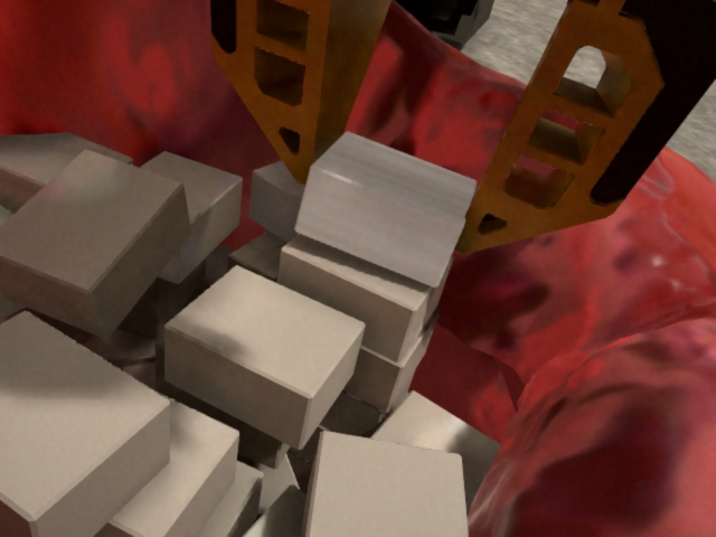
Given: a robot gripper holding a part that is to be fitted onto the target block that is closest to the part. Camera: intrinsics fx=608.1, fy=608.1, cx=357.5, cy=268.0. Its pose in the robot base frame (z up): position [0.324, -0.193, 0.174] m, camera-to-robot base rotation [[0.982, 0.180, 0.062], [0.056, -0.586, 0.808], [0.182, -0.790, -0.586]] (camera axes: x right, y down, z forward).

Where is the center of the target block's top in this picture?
x=370, y=251
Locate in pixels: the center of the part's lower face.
x=378, y=235
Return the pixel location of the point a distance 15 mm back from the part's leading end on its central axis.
x=396, y=182
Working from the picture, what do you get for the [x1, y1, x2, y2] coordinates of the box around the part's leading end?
[292, 189, 453, 290]
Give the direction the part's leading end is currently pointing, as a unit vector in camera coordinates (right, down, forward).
[-0.27, 0.80, 0.54]
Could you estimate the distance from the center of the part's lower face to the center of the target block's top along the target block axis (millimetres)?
2.5 mm
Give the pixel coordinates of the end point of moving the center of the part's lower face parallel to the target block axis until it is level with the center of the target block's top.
x=376, y=243
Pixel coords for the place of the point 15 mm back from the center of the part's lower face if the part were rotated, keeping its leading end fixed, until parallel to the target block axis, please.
x=391, y=182
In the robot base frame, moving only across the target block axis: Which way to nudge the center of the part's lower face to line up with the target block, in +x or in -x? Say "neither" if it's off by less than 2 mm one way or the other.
neither
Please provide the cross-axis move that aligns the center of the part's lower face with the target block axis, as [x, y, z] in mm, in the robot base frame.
[-1.3, -3.7, 0.0]
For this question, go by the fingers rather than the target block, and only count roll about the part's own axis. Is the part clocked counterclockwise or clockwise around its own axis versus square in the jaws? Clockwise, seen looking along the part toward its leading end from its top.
Counterclockwise
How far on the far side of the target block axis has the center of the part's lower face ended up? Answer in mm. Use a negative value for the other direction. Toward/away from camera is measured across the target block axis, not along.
3.8
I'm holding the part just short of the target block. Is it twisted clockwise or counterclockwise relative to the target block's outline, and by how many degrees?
Counterclockwise, 10 degrees.
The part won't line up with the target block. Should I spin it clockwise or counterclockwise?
Spin it 10° clockwise.
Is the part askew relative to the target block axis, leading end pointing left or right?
Left
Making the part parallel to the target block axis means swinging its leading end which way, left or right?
Right
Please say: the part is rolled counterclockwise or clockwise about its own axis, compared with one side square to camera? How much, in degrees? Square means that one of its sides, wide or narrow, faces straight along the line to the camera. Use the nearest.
Clockwise, 5 degrees
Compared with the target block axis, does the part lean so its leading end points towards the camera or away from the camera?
Towards
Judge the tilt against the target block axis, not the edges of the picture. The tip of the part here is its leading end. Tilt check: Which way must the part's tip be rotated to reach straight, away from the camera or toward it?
The tip must be rotated 3° away from the camera.
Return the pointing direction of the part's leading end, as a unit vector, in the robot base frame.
[-0.09, -0.05, -0.99]
